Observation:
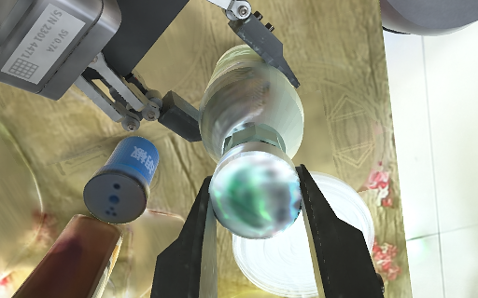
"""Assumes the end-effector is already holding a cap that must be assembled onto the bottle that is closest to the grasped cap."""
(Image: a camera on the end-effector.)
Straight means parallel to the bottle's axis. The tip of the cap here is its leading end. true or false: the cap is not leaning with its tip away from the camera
false
